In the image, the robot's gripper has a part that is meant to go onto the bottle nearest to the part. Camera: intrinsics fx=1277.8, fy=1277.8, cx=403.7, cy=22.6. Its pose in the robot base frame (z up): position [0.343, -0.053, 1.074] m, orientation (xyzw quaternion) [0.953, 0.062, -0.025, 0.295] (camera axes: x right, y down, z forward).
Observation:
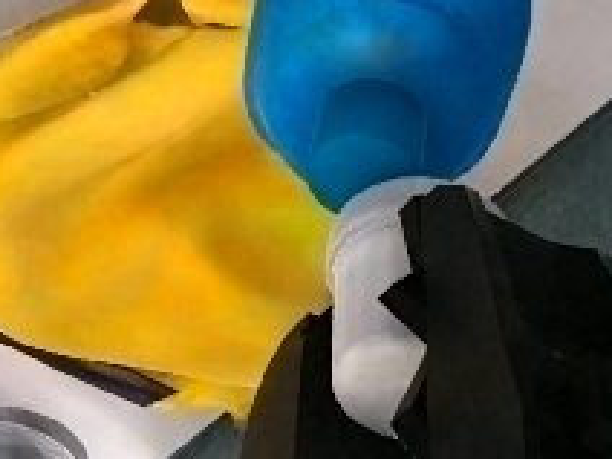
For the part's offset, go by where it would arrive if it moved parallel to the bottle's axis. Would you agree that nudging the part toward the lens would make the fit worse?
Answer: No

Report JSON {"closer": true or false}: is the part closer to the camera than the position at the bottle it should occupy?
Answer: {"closer": false}

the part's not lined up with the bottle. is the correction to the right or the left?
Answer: to the left

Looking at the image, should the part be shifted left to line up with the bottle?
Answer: Yes

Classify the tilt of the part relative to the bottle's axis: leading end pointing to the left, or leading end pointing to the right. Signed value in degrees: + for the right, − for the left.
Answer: -1

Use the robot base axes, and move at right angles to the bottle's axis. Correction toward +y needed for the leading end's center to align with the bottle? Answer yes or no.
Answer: yes

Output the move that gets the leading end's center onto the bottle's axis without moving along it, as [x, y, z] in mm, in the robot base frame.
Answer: [-9.1, 6.7, 0.0]

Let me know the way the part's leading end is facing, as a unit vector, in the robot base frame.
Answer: [-0.02, -0.01, -1.00]

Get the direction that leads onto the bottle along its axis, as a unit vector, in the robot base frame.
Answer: [0.00, 0.00, -1.00]

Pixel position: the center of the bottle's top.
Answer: [362, 180]

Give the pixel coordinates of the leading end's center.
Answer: [422, 246]

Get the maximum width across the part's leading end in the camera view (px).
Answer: 188 px

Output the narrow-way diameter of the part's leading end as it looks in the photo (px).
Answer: 137 px

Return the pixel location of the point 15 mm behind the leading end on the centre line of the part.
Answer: [416, 332]

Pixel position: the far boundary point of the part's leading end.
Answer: [412, 312]

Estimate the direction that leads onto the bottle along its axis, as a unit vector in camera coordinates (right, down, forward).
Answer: [0.08, -0.56, 0.82]

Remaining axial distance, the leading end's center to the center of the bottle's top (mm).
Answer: 3.9 mm

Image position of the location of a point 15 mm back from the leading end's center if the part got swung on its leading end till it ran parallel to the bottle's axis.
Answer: [414, 332]

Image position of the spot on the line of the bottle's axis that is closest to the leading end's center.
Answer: [359, 200]

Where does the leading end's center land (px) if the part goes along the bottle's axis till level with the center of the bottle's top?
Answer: [425, 226]
